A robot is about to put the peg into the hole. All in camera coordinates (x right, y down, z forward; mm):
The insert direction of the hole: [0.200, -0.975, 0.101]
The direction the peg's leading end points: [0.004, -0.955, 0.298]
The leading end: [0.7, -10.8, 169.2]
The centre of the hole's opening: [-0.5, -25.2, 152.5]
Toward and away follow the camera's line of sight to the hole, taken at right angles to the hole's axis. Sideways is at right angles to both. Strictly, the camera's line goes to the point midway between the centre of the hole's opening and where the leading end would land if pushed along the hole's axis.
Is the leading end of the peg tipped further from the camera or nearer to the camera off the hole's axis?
further
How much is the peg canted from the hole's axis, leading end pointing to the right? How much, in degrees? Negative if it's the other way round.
-11
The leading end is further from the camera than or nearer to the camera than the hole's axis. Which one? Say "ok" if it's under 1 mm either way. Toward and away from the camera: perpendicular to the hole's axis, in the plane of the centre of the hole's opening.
further
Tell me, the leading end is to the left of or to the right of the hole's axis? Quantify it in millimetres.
right, 4.4 mm
